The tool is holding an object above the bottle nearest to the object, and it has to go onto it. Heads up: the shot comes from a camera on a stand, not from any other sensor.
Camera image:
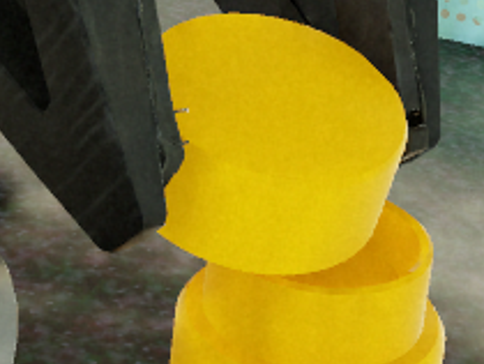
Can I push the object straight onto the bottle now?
Not yet. Swing the object's top 8° to the left and 12° away from the viewer, pivoting on its lower end. Shift the object 8.7 mm to the right and 0.7 mm away from the viewer. Then push it straight on.
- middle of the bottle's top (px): (323, 231)
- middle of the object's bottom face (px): (249, 181)
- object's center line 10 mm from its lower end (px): (271, 110)
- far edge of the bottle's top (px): (327, 180)
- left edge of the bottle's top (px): (211, 217)
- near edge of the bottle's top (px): (319, 291)
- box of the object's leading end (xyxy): [117, 98, 377, 276]
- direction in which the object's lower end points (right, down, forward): [-0.24, 0.72, 0.65]
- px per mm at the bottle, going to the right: 9.0
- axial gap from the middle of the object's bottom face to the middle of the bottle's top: 5.4 mm
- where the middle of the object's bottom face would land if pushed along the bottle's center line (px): (245, 224)
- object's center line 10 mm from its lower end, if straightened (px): (259, 97)
